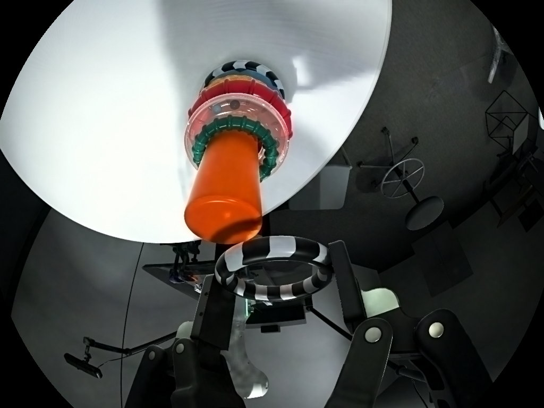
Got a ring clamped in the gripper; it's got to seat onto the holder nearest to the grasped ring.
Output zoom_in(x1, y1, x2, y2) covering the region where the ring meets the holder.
zoom_in(120, 90, 410, 380)
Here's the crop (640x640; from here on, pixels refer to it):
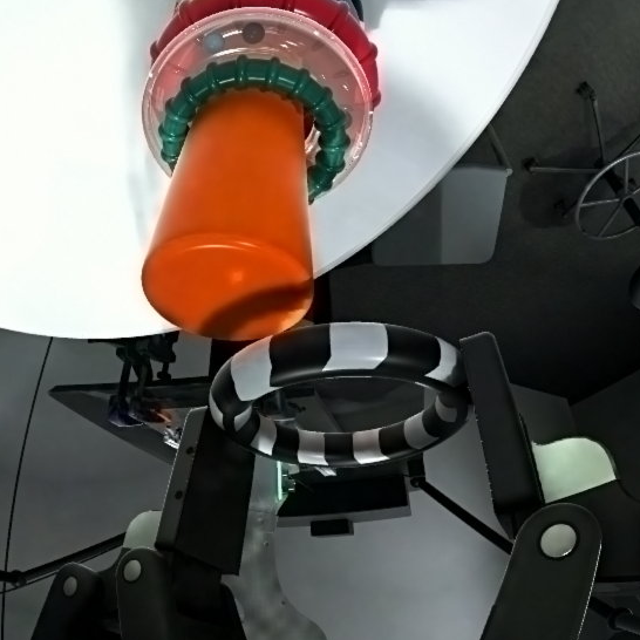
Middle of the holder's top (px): (225, 302)
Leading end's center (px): (342, 391)
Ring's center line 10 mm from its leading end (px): (344, 430)
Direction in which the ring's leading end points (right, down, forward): [-0.04, -0.69, 0.72]
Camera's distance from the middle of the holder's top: 9.9 cm
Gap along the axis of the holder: 17 mm
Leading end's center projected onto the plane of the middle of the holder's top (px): (337, 330)
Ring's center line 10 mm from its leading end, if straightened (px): (346, 431)
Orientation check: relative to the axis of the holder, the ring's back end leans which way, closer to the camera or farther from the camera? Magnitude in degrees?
Closer, 5°
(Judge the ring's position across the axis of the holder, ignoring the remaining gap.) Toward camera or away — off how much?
12 mm away from the camera.
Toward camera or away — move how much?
12 mm toward the camera.
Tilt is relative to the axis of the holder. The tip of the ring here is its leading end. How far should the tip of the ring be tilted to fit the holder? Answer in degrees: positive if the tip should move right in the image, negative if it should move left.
-2°
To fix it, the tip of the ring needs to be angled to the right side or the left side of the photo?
It needs to be angled to the left side.
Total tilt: 5°
